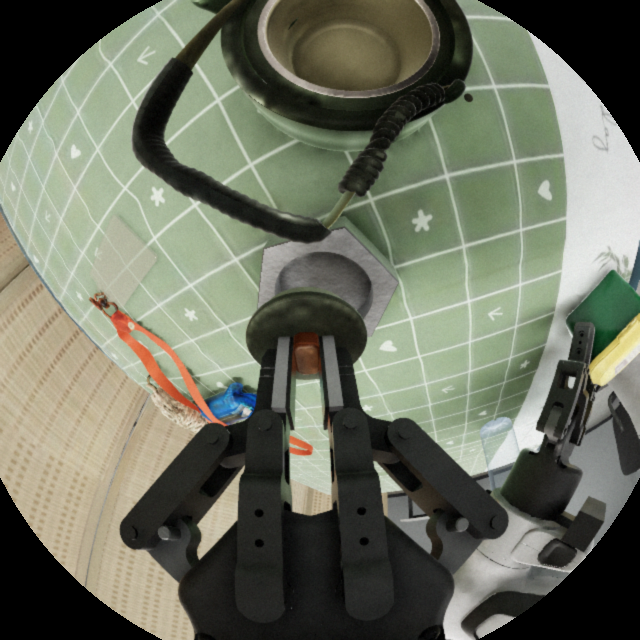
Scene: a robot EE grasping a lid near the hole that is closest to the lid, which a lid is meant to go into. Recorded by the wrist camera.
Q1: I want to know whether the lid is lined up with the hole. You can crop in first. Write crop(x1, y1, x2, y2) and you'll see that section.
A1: crop(200, 200, 430, 430)
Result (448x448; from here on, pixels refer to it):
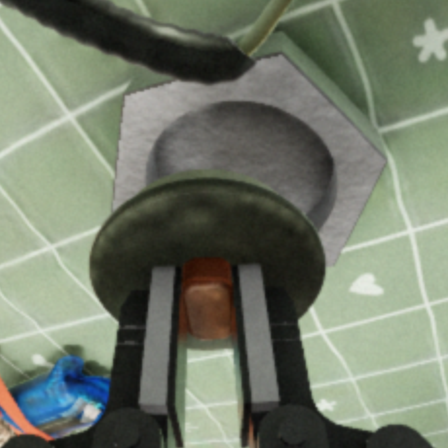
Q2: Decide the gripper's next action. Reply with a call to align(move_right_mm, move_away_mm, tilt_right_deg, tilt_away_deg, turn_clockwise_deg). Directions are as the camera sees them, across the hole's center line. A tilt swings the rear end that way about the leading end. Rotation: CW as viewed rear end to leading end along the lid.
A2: align(7.0, -0.1, -7, 0, 0)
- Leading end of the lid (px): (207,244)
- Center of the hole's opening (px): (240,189)
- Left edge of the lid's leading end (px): (115,238)
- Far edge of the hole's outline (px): (228,257)
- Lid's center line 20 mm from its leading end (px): (207,302)
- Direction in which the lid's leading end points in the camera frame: [-0.05, -0.67, 0.75]
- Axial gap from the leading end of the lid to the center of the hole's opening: 27 mm
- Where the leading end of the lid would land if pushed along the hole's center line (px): (218,185)
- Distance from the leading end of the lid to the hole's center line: 7 mm
